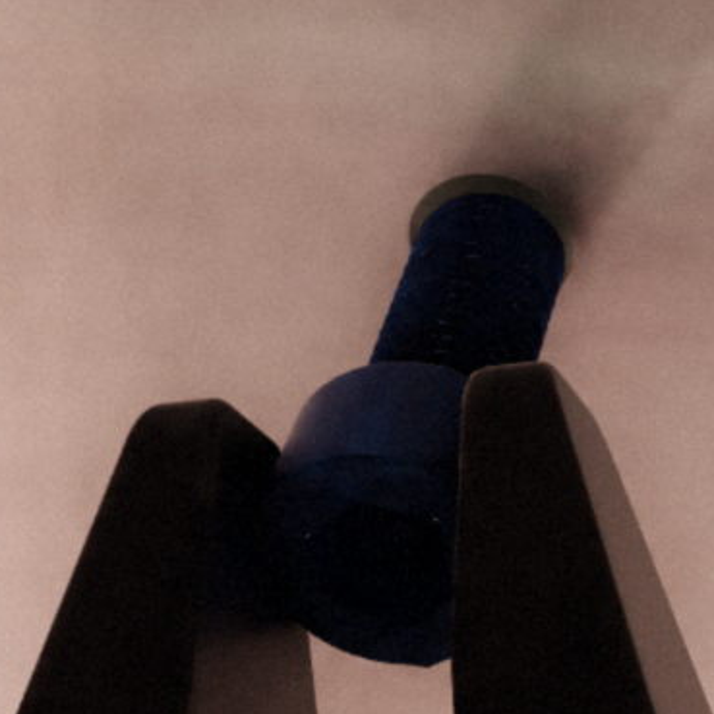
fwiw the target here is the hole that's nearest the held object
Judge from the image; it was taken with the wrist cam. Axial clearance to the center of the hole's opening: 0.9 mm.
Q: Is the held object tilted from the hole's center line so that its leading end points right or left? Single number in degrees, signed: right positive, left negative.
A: 1

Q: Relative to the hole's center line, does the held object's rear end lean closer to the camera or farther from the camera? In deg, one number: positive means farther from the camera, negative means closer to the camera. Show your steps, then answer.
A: Leading end at (492, 252)
20 mm back along its center line: (414, 466)
If it were straight, that would be at (415, 493)
The difference has a component of 24.3 px closer to the camera
At about 14.77 px/mm, that's 24.3 / 14.77 = 1.6 mm
Its rear end leans asin(1.6 / 20) = 5° that way, so its leading end points farther from the camera
Final answer: -5
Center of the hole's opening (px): (491, 244)
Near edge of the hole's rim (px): (511, 180)
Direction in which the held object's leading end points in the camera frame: [0.22, -0.59, 0.77]
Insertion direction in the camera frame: [0.22, -0.66, 0.72]
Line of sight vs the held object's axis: 34°
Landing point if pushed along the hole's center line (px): (495, 242)
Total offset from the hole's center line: 0.2 mm
